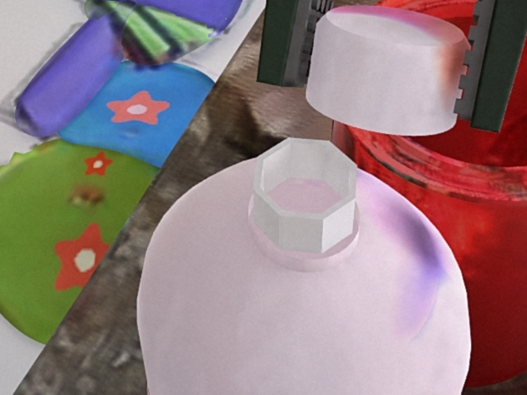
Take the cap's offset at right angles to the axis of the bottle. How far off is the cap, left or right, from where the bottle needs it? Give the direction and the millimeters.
13 mm right
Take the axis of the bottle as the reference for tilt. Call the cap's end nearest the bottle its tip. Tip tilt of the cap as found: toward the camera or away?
As found, the tip is tilted 27° toward the camera.
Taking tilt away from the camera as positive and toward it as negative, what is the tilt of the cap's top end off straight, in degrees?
+27°
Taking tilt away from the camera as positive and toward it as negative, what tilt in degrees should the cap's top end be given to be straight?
-27°
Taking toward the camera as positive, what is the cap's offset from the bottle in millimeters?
3 mm
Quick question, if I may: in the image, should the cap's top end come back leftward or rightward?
It should come back 4° leftward.
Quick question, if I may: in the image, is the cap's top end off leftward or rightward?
It is off 4° rightward.
